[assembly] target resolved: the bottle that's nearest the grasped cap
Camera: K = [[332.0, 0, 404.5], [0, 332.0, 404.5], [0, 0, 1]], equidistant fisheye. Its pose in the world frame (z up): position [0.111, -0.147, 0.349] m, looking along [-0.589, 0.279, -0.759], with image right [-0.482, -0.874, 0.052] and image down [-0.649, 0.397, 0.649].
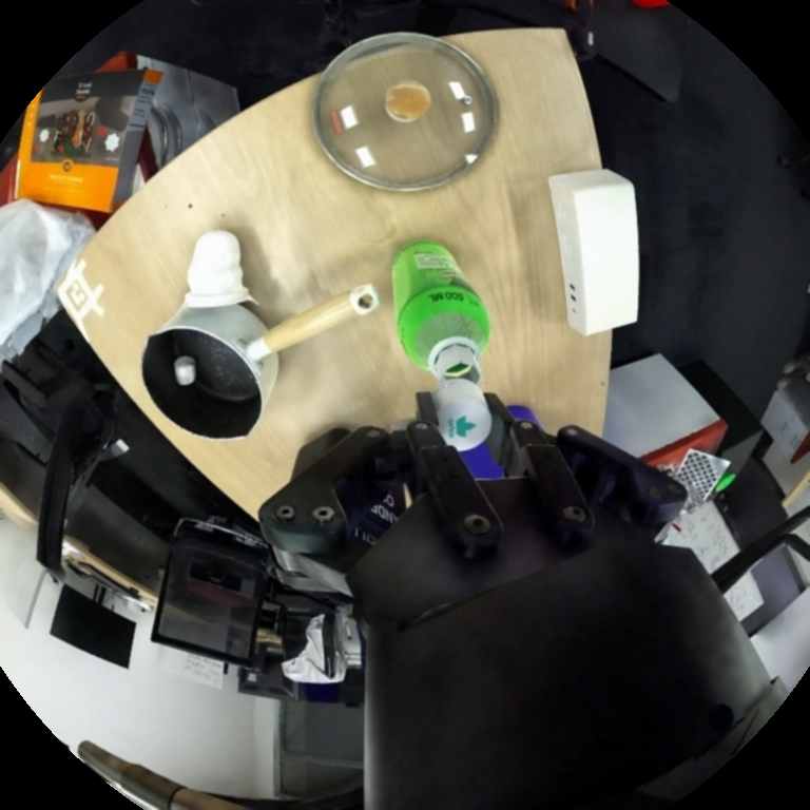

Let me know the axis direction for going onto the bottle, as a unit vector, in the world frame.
[0.00, 0.00, -1.00]
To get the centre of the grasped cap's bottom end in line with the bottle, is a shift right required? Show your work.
Leading end at [455, 403], bottle at [461, 379]
Gap along the axis ≈ 17.7 mm
Pushed straight on, it lands at [450, 383]
Its miss has a component of 11.5 px left
Scale that way ≈ 1.79 px/mm
Offset = 11.5 / 1.79 = 6.4 mm
So: Yes
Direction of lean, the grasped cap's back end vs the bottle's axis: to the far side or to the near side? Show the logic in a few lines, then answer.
If it were straight, the grasped cap would be seen about 42° from end-on
It's seen about 32° from end-on
Its back end leans 42 - 32 = 10° to the near side, so its leading end points to the far side
So: Near side
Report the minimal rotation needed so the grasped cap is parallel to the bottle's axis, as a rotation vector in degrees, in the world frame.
[-3, -9, 0]
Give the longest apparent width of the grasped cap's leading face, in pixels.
57 px
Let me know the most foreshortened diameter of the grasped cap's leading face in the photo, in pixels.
49 px
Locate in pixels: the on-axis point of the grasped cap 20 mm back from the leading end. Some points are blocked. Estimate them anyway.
[461, 426]
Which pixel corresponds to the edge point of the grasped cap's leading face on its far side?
[462, 426]
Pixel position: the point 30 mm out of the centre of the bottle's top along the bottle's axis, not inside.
[472, 415]
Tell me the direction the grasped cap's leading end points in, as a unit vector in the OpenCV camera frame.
[-0.01, -0.52, 0.85]
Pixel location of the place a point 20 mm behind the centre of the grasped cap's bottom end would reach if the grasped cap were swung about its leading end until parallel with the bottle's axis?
[462, 431]
